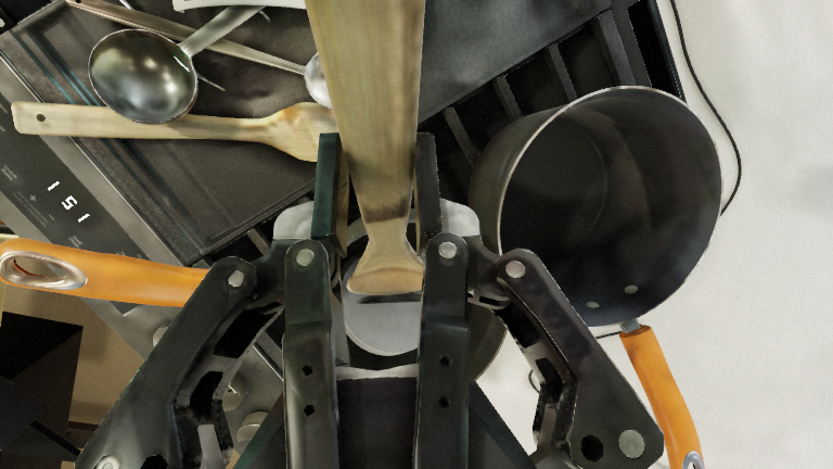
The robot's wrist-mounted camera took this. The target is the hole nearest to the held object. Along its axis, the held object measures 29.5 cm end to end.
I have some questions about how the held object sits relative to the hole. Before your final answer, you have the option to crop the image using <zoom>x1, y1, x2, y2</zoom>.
<zoom>290, 100, 530, 340</zoom>
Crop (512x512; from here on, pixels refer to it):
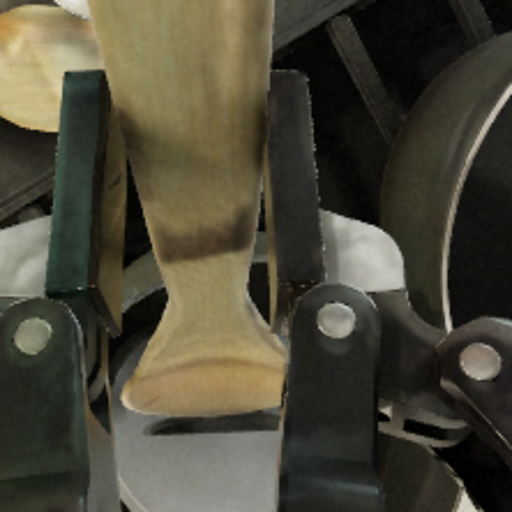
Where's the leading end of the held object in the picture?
(217, 409)
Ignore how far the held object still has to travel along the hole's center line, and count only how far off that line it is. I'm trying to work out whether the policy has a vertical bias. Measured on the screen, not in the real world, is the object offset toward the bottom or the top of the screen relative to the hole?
Top
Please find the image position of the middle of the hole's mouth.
(222, 421)
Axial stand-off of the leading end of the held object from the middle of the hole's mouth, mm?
Hard to tell from this far: about 0 to 25 mm. A closer look would settle it.
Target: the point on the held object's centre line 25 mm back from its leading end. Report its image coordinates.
(216, 394)
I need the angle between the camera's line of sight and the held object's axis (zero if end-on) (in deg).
13
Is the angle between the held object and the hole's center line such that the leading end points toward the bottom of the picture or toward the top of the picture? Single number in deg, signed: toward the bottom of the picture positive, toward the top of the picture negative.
1
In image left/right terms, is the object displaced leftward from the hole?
Yes
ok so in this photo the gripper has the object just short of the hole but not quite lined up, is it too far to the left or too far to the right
too far to the left
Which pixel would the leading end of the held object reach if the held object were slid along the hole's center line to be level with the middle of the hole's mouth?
(212, 416)
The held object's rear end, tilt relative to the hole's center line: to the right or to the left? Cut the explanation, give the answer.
Left
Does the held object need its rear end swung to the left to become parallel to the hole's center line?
No
